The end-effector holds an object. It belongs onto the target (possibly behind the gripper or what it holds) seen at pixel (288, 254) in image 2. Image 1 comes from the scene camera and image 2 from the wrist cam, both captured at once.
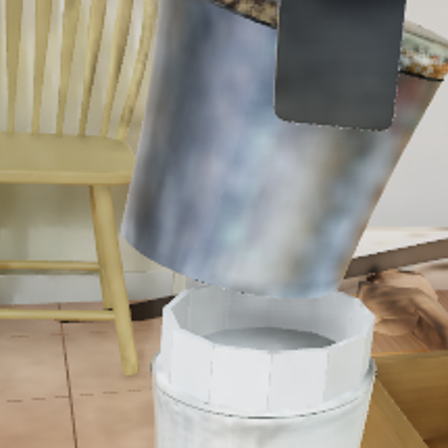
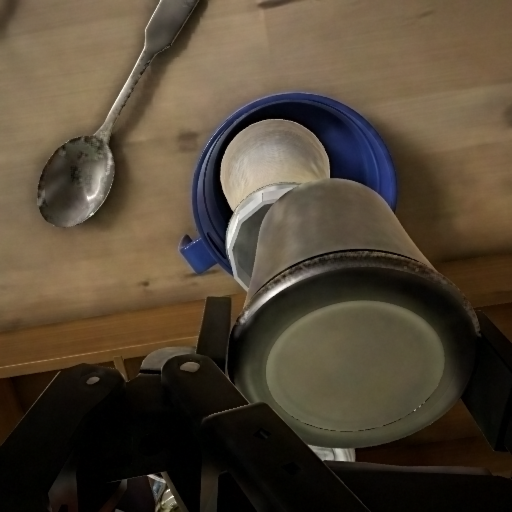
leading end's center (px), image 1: [236, 254]
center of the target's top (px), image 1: [273, 312]
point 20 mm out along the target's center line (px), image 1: [281, 226]
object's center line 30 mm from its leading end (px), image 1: [276, 131]
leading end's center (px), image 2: [327, 241]
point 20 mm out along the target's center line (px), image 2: [291, 274]
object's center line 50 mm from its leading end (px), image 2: [347, 336]
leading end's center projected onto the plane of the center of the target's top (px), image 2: [324, 233]
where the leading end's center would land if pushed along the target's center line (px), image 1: [233, 290]

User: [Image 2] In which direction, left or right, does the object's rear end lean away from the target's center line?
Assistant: left

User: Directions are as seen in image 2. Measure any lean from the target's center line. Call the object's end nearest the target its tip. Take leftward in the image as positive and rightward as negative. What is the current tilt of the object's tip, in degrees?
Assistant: -3.5°

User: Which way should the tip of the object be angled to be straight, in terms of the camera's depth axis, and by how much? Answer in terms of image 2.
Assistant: Away from the camera, 11.8°

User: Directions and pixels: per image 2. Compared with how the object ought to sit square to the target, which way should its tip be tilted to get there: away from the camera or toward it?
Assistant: Away from the camera

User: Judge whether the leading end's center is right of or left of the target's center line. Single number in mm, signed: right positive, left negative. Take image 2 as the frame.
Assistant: 14.5

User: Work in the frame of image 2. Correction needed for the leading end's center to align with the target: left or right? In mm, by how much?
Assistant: left, 14.5 mm

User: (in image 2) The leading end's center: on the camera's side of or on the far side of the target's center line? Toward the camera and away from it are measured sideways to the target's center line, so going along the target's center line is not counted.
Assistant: camera's side

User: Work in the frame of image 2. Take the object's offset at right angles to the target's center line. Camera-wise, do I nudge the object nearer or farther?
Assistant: farther
